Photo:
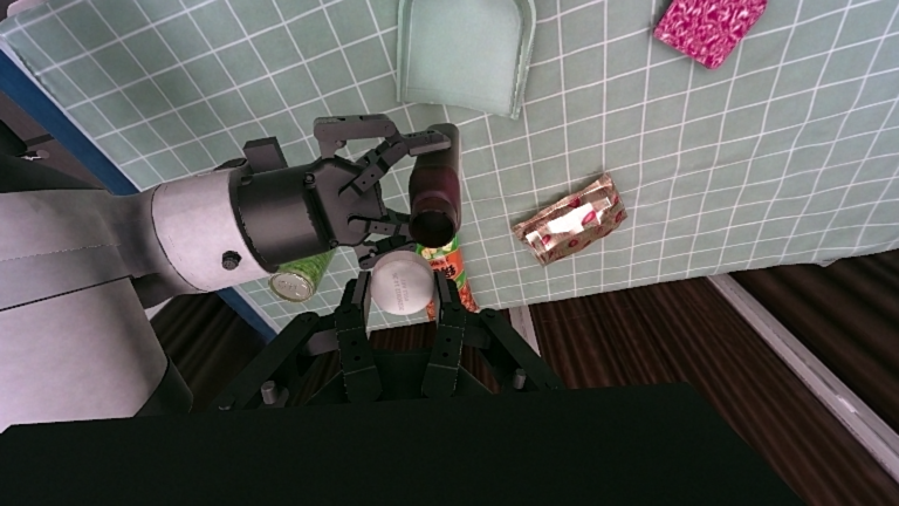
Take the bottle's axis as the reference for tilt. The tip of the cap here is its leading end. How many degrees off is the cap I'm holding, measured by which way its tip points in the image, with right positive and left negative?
-6°

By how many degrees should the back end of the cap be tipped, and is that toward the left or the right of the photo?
6°, toward the left.

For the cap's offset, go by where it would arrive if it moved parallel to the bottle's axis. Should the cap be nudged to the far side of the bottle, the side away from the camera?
No

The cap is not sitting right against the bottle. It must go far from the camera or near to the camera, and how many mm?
Near to the camera, by 20 mm.

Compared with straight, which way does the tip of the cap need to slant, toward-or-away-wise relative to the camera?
Toward the camera

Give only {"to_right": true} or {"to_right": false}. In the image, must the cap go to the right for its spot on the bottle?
{"to_right": true}
